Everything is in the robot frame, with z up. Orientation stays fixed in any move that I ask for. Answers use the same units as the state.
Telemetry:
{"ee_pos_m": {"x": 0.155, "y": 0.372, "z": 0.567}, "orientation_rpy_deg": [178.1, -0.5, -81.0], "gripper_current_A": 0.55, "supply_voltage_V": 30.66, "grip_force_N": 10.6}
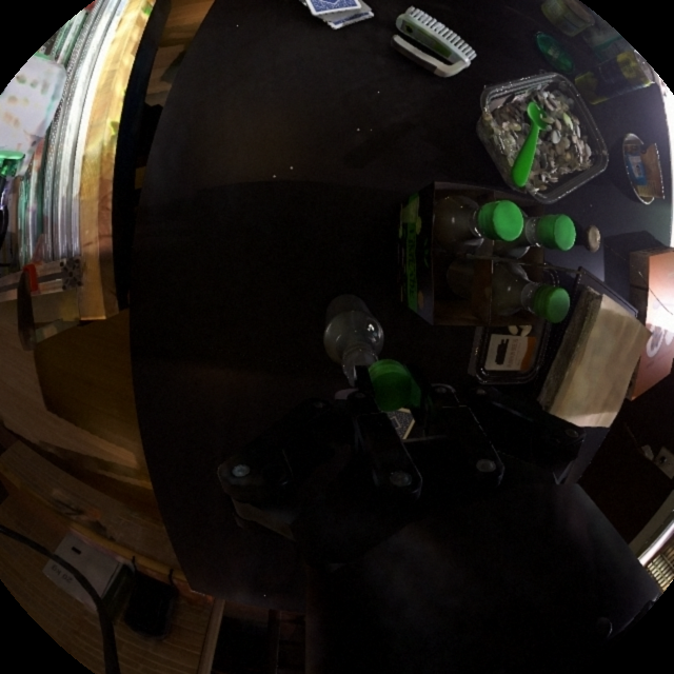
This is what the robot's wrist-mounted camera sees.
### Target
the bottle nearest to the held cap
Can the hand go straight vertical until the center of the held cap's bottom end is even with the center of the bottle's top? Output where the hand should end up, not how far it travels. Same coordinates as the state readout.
{"x": 0.155, "y": 0.372, "z": 0.559}
